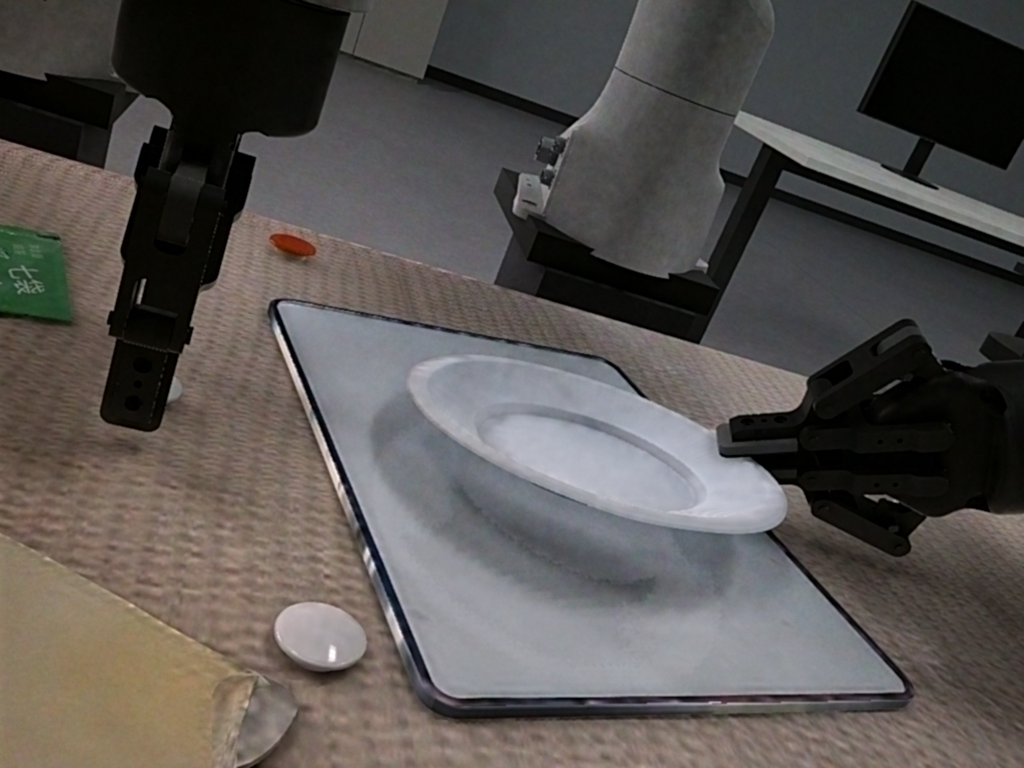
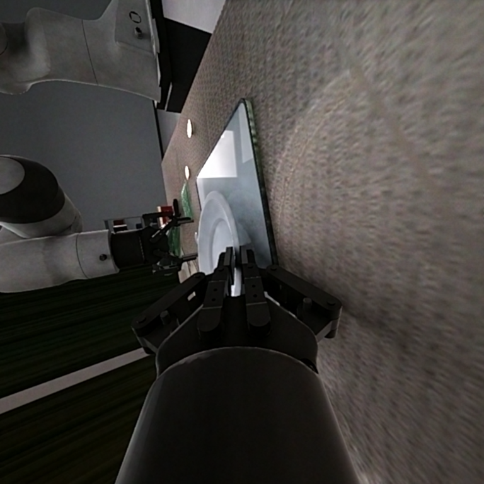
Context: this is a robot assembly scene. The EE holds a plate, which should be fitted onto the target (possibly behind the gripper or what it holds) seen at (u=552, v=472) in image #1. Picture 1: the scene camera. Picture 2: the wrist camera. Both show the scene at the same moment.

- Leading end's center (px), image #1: x=586, y=463
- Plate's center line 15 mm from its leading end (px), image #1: x=597, y=434
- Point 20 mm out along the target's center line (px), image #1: x=568, y=437
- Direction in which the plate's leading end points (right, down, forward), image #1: [-0.30, 0.91, 0.27]
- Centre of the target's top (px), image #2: x=228, y=247
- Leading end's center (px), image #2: x=222, y=257
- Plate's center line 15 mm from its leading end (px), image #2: x=213, y=258
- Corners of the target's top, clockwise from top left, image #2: x=244, y=96, x=295, y=386, x=221, y=318, x=196, y=179
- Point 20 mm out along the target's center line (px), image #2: x=216, y=249
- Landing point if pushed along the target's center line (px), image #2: x=231, y=255
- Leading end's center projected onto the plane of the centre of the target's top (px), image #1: x=575, y=488
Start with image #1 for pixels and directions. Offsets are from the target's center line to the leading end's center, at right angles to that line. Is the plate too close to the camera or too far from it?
Too close
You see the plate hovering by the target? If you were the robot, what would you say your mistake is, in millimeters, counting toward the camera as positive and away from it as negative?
+6 mm
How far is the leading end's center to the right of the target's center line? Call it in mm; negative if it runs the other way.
13
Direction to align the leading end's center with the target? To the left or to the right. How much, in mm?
Left, 13 mm
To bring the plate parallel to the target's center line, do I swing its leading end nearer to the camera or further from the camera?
Further
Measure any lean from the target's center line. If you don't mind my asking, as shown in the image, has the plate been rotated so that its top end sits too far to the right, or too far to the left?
Its top end sits 4.2° too far to the left.
